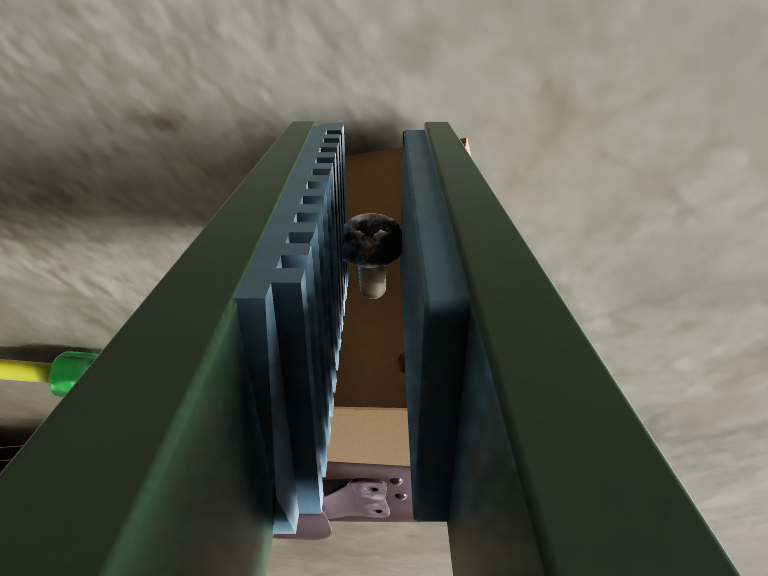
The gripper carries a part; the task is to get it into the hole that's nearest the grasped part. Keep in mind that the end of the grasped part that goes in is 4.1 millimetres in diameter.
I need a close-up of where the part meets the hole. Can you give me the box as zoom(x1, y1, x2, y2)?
zoom(230, 200, 520, 490)
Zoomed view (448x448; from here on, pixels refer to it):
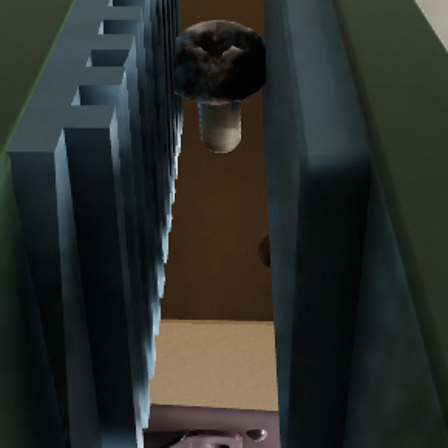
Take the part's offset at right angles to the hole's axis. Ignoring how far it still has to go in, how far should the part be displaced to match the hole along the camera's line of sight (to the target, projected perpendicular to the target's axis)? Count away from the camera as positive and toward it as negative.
+1.5 mm
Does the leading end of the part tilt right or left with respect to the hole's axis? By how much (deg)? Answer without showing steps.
15° left
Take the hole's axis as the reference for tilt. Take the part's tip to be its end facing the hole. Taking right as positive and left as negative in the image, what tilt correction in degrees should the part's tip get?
15°
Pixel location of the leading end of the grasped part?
[221, 139]
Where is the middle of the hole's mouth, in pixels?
[279, 249]
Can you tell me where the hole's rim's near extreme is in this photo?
[287, 266]
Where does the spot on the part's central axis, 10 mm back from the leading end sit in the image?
[217, 69]
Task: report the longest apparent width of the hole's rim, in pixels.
45
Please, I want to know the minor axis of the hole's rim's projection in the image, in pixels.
37
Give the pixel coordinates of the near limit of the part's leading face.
[227, 154]
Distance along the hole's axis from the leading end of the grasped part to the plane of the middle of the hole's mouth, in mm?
24.0 mm
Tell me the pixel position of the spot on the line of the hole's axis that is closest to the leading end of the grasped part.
[221, 127]
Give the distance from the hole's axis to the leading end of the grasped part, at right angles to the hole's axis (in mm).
1.6
